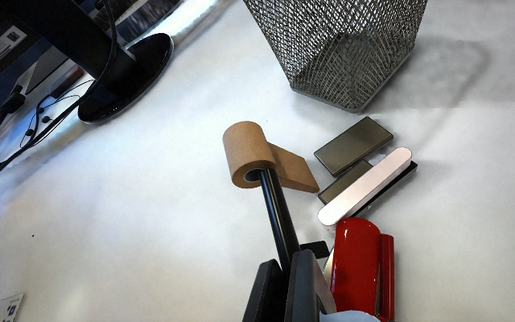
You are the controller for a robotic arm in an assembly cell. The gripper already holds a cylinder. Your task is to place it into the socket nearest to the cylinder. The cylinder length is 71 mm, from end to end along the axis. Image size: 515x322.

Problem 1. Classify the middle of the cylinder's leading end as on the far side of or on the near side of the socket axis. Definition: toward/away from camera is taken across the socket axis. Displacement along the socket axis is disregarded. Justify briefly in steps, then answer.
Leading end at (267, 172), socket at (255, 175)
Gap along the axis ≈ 3.0 mm
Pushed straight in, it lands at (265, 167)
Its miss has a component of 3.9 px to the near side
Scale that way ≈ 1.14 px/mm
Offset = 3.9 / 1.14 = 3.4 mm
Answer: Near side
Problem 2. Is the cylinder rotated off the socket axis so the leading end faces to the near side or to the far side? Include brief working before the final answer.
If it were straight, the cylinder would be seen about 57° from end-on
It's seen about 60° from end-on
Its tail end leans 60 - 57 = 3° to the far side, so its leading end points to the near side
Answer: Near side
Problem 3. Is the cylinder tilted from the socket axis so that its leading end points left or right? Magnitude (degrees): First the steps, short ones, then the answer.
Leading end at (267, 172)
30 mm back along its center line: (284, 235)
If it were straight, that would be at (289, 233)
The difference has a component of 5.1 px left
At about 2.53 px/mm, that's 5.1 / 2.53 = 2.0 mm
Its tail end leans asin(2.0 / 30) = 4° that way, so its leading end points right
Answer: 4° right
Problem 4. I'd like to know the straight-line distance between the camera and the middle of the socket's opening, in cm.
10.8 cm
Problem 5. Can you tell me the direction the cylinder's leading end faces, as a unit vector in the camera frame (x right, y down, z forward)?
[-0.21, -0.81, 0.55]
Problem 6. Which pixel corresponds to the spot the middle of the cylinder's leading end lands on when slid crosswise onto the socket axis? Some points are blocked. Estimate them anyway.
(256, 180)
